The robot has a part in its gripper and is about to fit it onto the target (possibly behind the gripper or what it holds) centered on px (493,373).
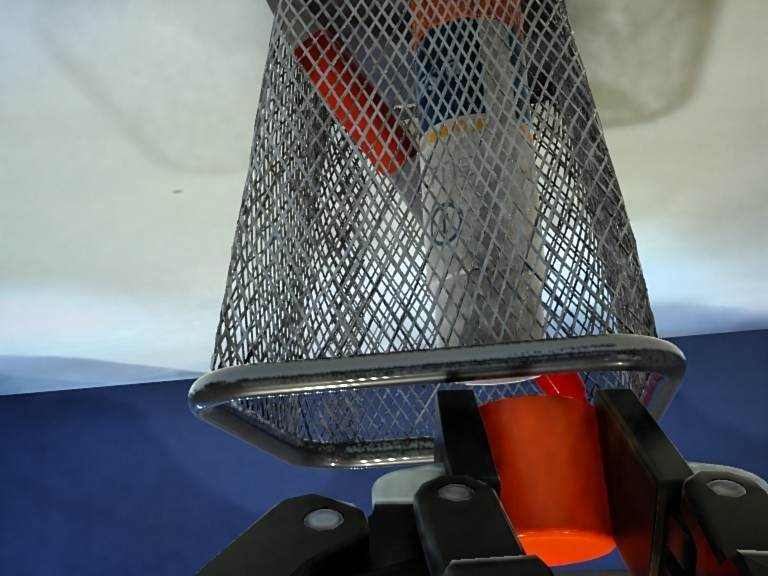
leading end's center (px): (527, 420)
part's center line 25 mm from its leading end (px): (542, 551)
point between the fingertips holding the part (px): (530, 439)
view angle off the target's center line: 76.6°
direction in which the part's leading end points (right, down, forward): [-0.02, -0.87, 0.49]
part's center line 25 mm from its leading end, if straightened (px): (539, 554)
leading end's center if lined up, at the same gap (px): (498, 434)
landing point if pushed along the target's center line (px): (521, 355)
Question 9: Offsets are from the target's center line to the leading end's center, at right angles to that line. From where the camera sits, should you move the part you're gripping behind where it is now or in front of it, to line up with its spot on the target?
Behind
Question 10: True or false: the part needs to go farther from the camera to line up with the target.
True
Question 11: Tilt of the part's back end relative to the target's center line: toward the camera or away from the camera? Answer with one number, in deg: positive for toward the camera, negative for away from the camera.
10.1
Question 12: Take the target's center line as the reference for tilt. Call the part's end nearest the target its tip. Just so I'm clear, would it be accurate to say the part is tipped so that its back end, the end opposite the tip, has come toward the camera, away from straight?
Yes
